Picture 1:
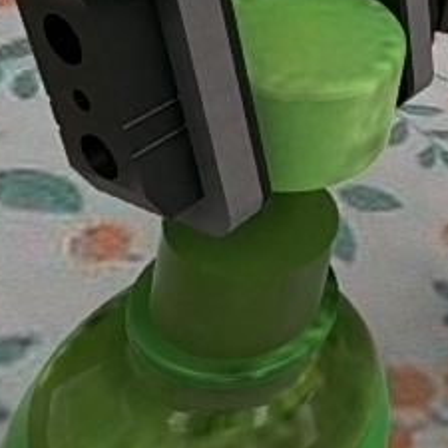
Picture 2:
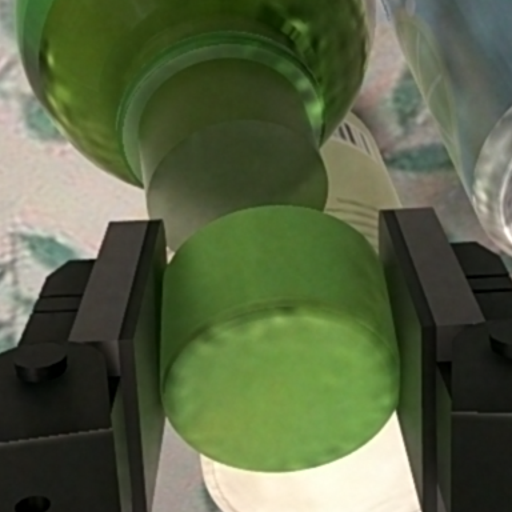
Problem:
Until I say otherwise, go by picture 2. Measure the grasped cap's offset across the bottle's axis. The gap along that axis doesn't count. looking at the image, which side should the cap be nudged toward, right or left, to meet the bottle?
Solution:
left
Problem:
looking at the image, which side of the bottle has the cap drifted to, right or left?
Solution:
right
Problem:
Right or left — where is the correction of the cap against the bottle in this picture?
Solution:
Left
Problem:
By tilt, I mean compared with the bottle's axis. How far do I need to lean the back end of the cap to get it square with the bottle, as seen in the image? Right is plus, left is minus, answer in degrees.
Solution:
6°
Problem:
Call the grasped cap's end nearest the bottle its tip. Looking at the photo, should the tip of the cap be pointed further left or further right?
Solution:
It should be pointed further left.
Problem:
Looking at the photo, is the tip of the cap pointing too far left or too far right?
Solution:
It's pointing too far right.
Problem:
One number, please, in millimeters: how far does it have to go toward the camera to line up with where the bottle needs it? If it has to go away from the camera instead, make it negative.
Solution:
+1.9 mm
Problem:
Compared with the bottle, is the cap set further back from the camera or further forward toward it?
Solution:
Further back
